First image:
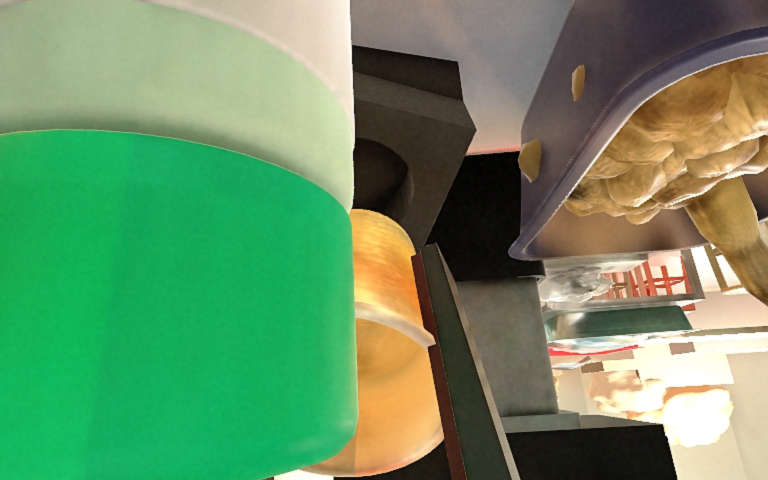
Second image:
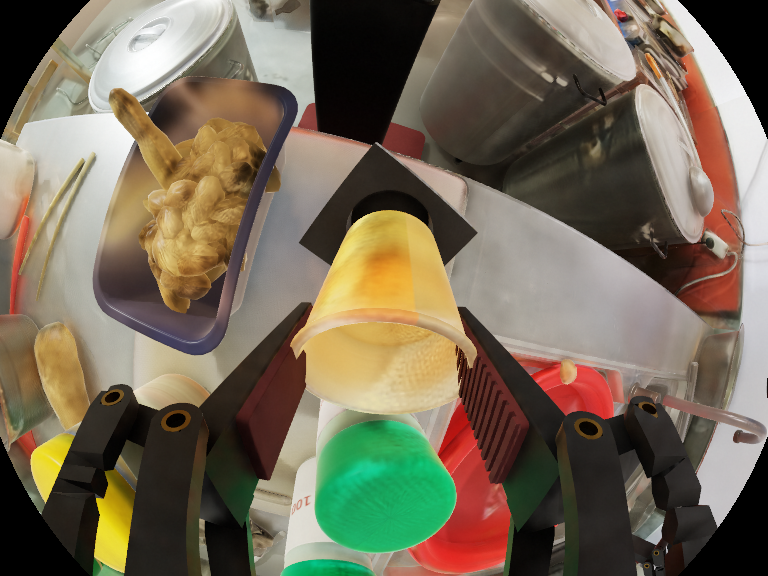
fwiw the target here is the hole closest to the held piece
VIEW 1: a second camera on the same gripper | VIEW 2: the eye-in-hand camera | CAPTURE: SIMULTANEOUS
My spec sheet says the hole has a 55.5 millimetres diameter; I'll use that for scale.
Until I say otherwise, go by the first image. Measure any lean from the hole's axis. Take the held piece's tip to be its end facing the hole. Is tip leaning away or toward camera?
away
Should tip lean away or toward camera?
toward
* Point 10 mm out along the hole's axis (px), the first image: (353, 205)
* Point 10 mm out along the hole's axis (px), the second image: (389, 238)
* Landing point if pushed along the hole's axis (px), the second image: (390, 225)
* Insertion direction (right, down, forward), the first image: [-0.05, -0.64, 0.77]
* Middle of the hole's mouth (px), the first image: (353, 192)
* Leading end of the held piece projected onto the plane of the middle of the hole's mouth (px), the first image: (357, 201)
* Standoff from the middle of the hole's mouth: 40.4 mm
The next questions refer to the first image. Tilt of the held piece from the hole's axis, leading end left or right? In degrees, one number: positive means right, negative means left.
4
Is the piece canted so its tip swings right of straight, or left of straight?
Right
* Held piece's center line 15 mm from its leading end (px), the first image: (355, 280)
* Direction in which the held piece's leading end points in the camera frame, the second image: [0.05, -0.67, 0.74]
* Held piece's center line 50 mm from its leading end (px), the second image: (385, 328)
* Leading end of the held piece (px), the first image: (358, 259)
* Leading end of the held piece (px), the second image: (389, 250)
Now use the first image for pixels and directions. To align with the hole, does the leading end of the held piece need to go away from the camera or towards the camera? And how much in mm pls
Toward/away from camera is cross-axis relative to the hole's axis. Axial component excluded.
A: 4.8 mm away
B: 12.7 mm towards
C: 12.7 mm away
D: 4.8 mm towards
D
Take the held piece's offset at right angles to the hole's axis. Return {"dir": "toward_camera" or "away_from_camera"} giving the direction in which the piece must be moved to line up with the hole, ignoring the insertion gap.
{"dir": "toward_camera"}
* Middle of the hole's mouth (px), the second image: (389, 233)
